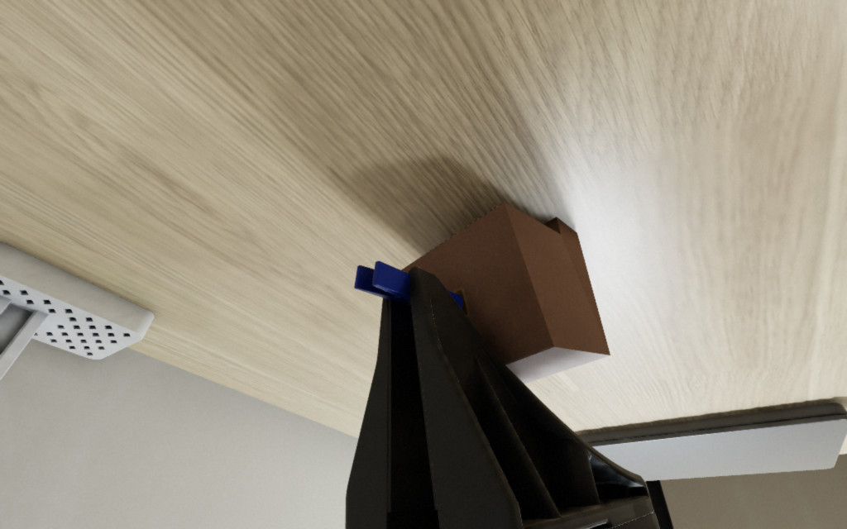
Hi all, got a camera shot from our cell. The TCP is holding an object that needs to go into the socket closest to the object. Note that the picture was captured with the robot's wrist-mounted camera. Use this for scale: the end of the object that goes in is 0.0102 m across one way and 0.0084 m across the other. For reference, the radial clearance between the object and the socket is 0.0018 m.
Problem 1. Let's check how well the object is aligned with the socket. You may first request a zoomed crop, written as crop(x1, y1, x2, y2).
crop(370, 240, 540, 410)
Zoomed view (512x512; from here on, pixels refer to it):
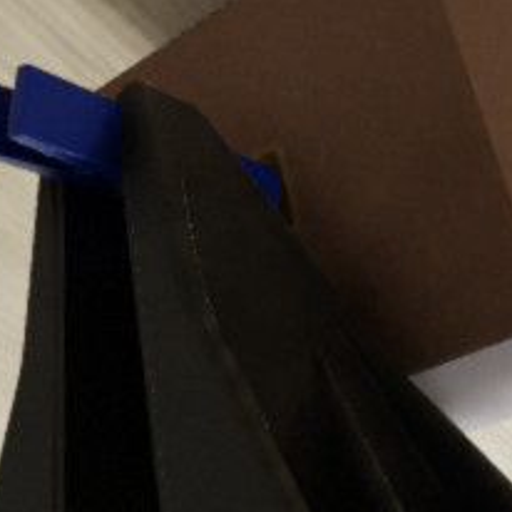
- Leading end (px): (251, 203)
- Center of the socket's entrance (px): (247, 208)
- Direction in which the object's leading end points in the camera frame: [0.66, 0.30, 0.69]
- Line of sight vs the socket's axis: 41.4°
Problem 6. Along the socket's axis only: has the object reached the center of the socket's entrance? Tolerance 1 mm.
No
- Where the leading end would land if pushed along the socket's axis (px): (284, 210)
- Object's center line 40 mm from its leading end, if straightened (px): (8, 150)
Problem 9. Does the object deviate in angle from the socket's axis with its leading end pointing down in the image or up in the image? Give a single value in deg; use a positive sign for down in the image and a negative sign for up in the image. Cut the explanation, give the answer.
+5.4
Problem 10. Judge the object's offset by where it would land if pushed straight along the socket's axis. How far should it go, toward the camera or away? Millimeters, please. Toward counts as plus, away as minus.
-6.5 mm
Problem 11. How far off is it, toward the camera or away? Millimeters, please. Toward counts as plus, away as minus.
+6.5 mm
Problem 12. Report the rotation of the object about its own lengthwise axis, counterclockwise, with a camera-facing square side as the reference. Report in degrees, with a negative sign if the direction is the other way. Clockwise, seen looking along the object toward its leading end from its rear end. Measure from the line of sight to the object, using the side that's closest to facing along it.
+20.2
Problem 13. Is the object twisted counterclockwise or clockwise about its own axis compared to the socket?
Clockwise
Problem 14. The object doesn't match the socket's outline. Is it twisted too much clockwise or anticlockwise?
clockwise
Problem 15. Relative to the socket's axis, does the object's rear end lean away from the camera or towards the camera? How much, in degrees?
Towards, 1.5°
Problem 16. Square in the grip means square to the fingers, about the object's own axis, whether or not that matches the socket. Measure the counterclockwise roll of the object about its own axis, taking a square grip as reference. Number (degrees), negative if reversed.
-14.6
